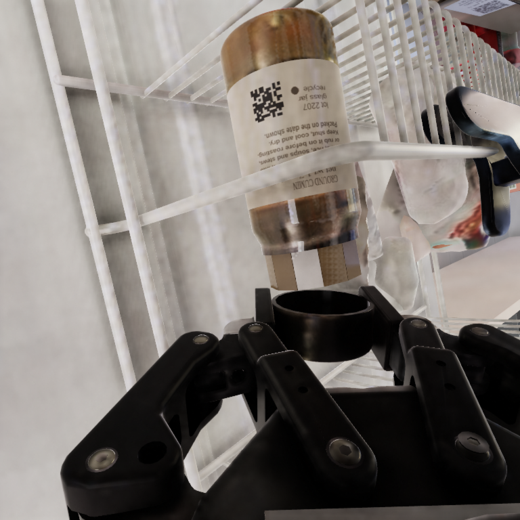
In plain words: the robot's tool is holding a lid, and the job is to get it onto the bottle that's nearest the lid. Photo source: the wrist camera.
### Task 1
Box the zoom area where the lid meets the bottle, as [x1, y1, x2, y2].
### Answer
[240, 200, 430, 390]
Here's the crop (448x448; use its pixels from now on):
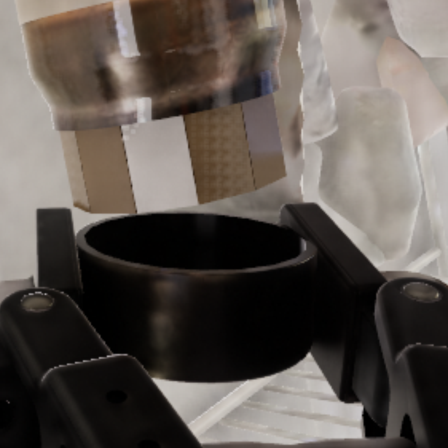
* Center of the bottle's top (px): [179, 187]
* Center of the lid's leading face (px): [192, 237]
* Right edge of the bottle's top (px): [288, 168]
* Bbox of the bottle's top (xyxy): [76, 163, 287, 214]
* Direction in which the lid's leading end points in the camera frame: [-0.01, -0.99, -0.15]
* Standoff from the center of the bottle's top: 10 mm
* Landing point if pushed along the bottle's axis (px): [183, 184]
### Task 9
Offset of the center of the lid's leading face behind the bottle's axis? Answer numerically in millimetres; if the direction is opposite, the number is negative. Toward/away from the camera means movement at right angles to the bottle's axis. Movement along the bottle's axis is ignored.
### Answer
3
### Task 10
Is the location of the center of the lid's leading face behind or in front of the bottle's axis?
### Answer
Behind
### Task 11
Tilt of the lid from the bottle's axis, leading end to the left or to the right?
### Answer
Right
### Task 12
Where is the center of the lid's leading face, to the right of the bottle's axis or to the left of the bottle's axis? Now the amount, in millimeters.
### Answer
Right, 1 mm
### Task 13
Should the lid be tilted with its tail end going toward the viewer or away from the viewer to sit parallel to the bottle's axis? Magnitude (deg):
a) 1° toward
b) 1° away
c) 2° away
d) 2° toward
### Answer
d
